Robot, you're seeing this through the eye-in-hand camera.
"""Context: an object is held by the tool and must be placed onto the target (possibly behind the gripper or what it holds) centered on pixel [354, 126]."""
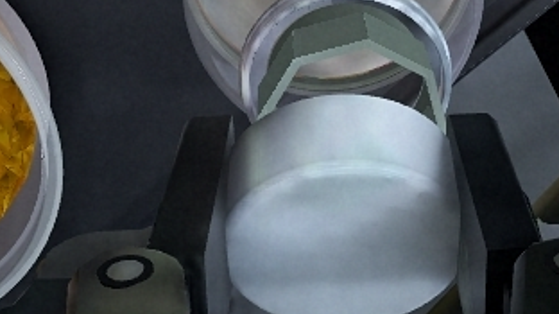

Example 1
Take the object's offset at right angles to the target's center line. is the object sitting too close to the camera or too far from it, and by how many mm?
too far from the camera, 4.3 mm
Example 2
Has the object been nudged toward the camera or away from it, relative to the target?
Away from it
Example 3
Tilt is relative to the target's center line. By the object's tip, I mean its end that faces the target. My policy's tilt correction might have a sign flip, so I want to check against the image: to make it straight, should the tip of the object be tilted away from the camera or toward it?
The tip should be tilted away from the camera.
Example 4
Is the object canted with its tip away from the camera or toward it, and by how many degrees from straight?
Tip toward the camera, 15°
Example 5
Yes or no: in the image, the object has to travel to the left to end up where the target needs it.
No
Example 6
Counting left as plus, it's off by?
2.9 mm
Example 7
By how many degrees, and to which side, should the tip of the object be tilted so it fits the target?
2° to the left
